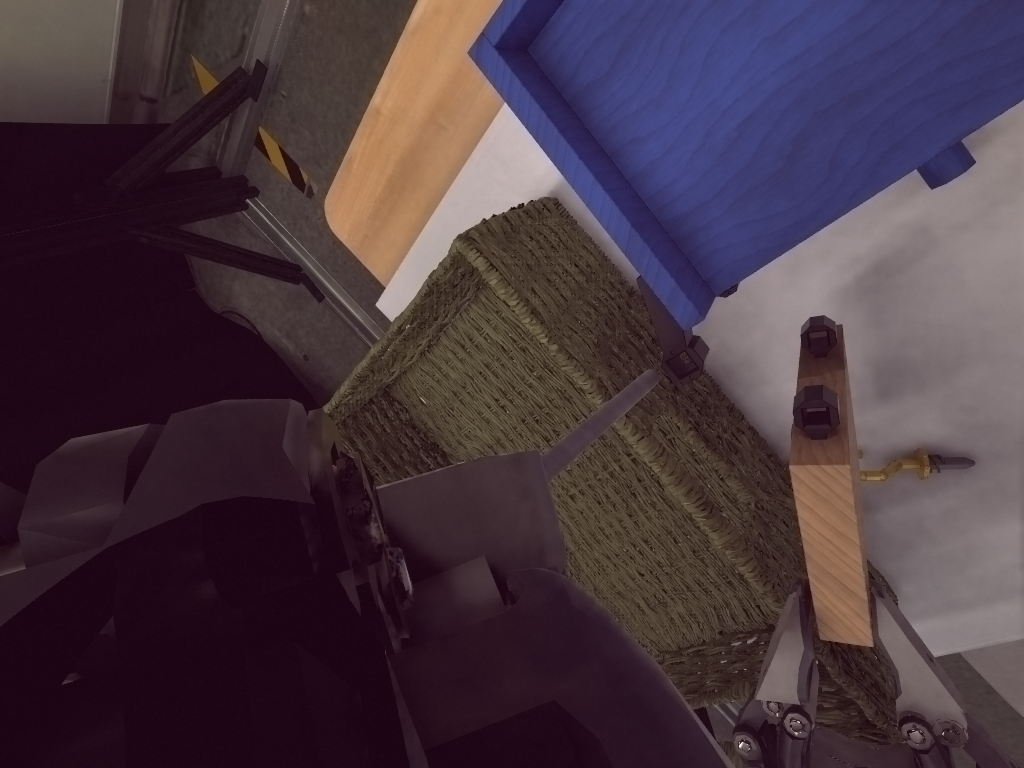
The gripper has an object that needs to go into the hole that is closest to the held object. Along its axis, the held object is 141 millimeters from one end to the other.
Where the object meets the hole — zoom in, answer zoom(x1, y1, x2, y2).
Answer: zoom(590, 320, 710, 440)
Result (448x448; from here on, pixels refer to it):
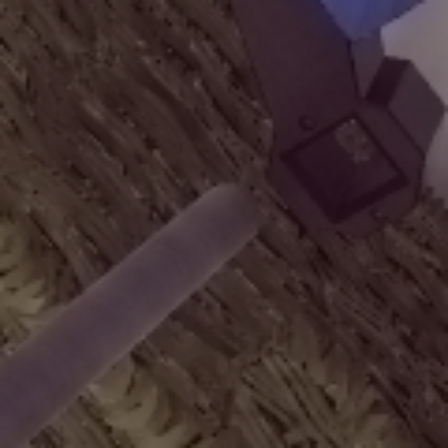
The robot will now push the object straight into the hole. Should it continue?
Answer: No. Tilt the object's rear end 8° right and 5° to the far side, pivoting on its leading end. Shift the object 7 mm right and 6 mm to the near side. Then guide it straight in.
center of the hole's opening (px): (344, 168)
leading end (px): (244, 202)
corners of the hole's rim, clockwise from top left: (287, 156), (354, 117), (403, 181), (334, 218)
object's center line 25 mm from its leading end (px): (145, 287)
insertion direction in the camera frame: [0.45, -0.44, 0.77]
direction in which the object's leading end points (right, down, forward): [0.55, -0.31, 0.78]
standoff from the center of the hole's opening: 3 mm
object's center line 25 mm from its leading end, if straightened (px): (172, 327)
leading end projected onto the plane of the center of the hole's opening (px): (252, 188)
